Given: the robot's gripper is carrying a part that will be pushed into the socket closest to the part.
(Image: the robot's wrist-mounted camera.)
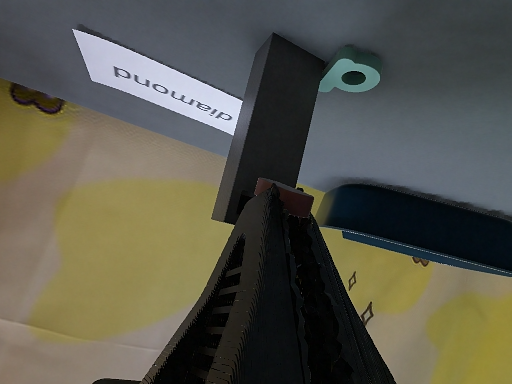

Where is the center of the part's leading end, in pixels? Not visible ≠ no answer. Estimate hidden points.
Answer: [264, 186]
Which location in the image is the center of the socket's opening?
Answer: [253, 205]
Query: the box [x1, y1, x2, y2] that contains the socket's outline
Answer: [235, 189, 269, 221]
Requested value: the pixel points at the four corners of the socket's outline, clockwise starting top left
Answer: [242, 189], [269, 197], [263, 221], [235, 213]
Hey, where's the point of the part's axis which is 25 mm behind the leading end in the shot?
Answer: [296, 202]
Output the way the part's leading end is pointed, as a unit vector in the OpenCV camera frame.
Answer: [-0.33, -0.20, 0.92]
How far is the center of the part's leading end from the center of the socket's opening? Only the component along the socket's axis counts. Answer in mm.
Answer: 20.9 mm
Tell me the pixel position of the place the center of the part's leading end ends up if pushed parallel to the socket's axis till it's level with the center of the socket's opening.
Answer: [243, 188]
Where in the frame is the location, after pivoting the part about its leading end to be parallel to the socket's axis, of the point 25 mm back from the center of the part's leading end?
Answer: [302, 183]
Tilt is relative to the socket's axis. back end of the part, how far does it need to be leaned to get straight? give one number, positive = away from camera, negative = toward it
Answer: +4°
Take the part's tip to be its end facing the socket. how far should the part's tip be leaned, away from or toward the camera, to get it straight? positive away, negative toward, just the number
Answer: -4°
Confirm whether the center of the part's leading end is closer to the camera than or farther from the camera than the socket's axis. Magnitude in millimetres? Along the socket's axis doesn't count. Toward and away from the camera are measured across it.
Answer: closer, 4.3 mm
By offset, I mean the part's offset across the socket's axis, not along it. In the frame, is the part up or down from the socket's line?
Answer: It's up from the line in the frame.
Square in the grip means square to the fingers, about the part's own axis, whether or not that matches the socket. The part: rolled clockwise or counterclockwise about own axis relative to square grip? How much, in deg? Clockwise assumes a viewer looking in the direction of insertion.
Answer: counterclockwise, 7°
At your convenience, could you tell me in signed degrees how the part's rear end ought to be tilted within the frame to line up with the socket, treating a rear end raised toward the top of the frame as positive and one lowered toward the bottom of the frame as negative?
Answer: +13°
